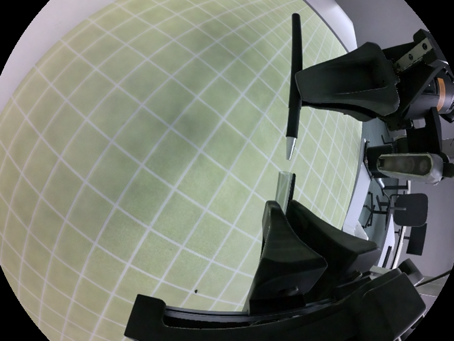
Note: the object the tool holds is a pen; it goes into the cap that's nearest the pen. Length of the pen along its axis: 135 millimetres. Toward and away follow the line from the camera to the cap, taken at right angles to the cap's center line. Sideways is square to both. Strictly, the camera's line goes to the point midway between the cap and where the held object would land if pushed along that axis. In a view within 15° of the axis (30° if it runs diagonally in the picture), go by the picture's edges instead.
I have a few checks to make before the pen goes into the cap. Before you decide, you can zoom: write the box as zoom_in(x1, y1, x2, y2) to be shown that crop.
zoom_in(260, 120, 360, 220)
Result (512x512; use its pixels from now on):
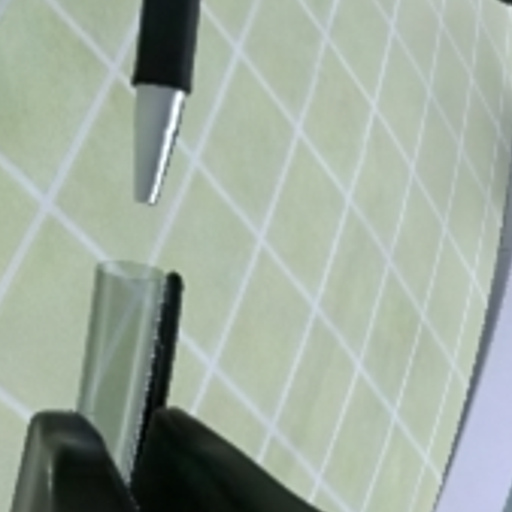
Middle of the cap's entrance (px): (130, 269)
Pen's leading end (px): (144, 203)
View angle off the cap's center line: 76 deg
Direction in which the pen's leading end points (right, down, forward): [-0.15, 0.98, 0.10]
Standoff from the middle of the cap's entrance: 8.9 mm
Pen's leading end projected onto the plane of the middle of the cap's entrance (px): (136, 268)
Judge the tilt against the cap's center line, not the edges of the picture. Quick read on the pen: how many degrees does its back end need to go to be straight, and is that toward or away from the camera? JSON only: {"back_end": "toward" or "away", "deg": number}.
{"back_end": "toward", "deg": 11}
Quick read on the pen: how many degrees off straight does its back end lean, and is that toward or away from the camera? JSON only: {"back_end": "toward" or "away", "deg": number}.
{"back_end": "away", "deg": 11}
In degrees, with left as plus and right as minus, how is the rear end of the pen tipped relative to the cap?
-2°
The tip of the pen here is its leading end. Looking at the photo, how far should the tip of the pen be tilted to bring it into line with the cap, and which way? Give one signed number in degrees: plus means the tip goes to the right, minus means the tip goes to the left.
2°
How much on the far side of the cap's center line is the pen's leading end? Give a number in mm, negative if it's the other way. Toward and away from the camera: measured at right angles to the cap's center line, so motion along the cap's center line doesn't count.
1.5
